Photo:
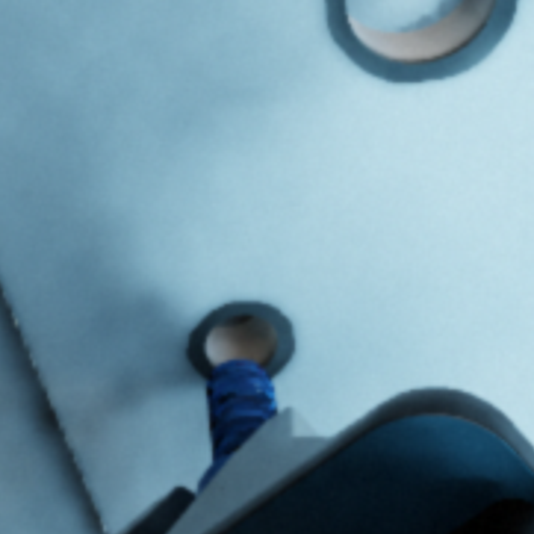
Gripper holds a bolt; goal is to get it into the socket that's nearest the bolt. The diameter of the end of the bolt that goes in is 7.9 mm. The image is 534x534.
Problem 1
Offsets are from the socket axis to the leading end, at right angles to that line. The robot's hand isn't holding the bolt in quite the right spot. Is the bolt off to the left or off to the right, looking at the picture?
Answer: It's off to the left.
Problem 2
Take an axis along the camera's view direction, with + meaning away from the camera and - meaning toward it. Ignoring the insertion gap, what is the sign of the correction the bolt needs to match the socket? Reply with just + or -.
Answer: -
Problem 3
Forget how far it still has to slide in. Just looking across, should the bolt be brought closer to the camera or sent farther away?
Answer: closer
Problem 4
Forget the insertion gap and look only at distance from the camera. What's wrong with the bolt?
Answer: Too far from the camera.
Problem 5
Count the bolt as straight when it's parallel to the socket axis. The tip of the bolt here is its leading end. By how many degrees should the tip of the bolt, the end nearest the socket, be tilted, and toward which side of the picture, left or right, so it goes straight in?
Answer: 4° to the left
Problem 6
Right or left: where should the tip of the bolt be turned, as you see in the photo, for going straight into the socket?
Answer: left
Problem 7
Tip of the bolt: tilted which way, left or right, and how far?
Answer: 4° to the right
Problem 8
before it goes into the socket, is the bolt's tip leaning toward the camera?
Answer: no
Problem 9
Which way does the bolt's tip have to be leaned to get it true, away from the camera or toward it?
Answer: Toward
